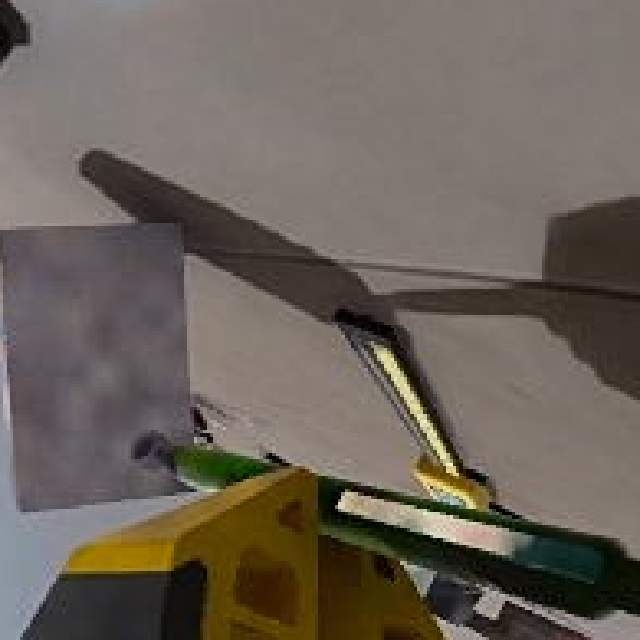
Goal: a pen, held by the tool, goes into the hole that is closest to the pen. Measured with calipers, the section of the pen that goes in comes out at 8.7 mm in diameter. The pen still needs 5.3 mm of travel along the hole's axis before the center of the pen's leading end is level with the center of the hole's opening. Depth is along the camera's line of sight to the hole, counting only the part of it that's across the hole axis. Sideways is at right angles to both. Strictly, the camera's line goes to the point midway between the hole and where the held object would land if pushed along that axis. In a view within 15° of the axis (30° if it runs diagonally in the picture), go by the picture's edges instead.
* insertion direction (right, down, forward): [-0.36, -0.03, 0.93]
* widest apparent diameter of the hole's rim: 41 px
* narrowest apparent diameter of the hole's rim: 39 px
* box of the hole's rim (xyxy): [132, 430, 171, 471]
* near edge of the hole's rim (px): (134, 440)
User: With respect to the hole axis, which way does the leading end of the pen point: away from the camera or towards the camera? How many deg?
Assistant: 4° towards
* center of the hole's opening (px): (151, 451)
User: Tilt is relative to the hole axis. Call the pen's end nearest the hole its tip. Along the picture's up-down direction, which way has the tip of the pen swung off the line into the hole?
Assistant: Downward
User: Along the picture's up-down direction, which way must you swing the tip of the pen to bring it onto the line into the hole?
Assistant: Upward
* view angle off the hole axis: 18°
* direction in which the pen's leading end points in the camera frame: [-0.45, 0.01, 0.89]
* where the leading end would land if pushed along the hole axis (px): (151, 449)
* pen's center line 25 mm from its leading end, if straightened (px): (187, 470)
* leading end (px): (157, 453)
